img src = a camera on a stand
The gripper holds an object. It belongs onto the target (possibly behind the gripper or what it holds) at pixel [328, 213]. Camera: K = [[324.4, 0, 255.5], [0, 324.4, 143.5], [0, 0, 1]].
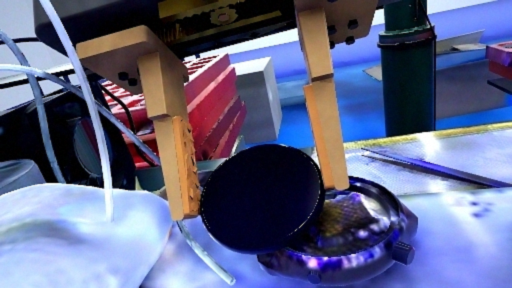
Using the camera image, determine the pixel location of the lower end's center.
(261, 194)
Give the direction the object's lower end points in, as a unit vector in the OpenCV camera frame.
[0.26, 0.69, 0.68]
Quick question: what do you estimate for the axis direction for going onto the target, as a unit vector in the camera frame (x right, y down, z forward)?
[0.21, 0.90, 0.38]
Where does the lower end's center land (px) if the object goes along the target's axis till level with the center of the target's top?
(266, 216)
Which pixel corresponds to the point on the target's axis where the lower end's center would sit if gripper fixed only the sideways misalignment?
(324, 190)
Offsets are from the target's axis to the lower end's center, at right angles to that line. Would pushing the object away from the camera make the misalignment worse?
Yes
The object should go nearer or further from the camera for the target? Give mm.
Nearer, 4.8 mm.
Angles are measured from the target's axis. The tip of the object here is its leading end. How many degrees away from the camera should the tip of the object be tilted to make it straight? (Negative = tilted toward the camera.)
-21°
